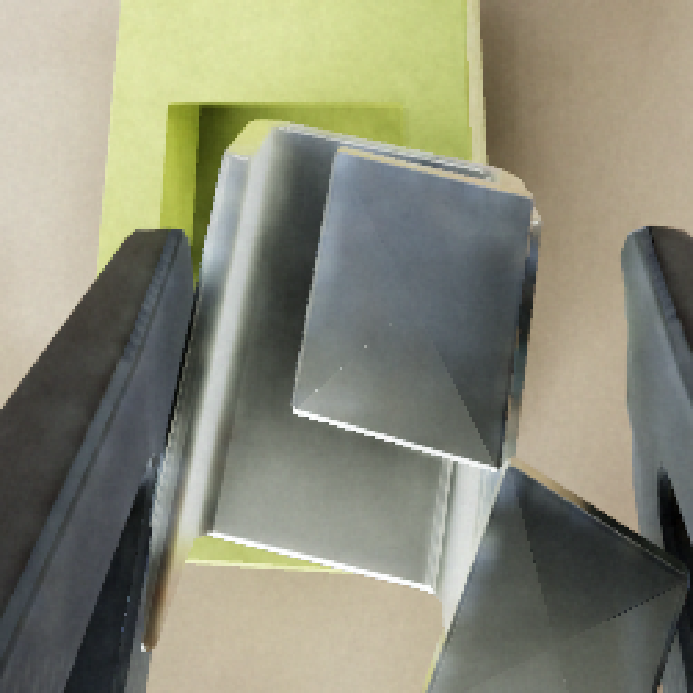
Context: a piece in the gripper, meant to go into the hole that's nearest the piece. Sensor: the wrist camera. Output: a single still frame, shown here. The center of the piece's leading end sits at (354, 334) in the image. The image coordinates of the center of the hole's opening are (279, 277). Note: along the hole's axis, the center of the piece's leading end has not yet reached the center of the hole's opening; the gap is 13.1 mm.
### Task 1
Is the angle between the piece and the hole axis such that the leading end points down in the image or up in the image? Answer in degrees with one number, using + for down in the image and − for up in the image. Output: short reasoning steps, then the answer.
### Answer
Leading end at (354, 334)
20 mm back along its center line: (341, 436)
If it were straight, that would be at (310, 401)
The difference has a component of 34.6 px down in the image
At about 17.08 px/mm, that's 34.6 / 17.08 = 2.0 mm
Its tail end leans asin(2.0 / 20) = 6° that way, so its leading end points up in the image
Answer: -6
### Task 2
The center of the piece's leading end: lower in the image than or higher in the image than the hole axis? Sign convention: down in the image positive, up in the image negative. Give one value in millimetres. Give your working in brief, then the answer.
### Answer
Leading end at (354, 334), hole at (279, 277)
Gap along the axis ≈ 13.1 mm
Pushed straight in, it lands at (374, 303)
Its miss has a component of 22.6 px down in the image
Scale that way ≈ 11.48 px/mm
Offset = 22.6 / 11.48 = 2.0 mm
Answer: 2.0
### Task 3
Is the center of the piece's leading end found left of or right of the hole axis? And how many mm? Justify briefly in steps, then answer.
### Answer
Leading end at (354, 334), hole at (279, 277)
Gap along the axis ≈ 13.1 mm
Pushed straight in, it lands at (374, 303)
Its miss has a component of 95.9 px right
Scale that way ≈ 9.45 px/mm
Offset = 95.9 / 9.45 = 10.1 mm
Answer: Right, 10.1 mm
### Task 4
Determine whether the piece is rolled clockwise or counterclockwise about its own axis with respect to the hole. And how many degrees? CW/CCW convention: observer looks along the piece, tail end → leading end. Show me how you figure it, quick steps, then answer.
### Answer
Across its leading end, its midline runs from (226, 305) to (485, 365)
Matched to the hole, that would run from (222, 335) to (486, 334)
So it's rolled about 11° clockwise
Answer: Clockwise, 11°
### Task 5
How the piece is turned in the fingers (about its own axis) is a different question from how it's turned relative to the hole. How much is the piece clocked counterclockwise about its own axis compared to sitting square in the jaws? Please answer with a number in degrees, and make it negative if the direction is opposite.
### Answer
-10
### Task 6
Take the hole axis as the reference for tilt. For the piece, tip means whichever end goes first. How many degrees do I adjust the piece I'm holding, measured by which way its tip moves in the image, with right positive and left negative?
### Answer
7°
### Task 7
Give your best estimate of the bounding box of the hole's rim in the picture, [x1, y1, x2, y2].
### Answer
[142, 102, 410, 484]
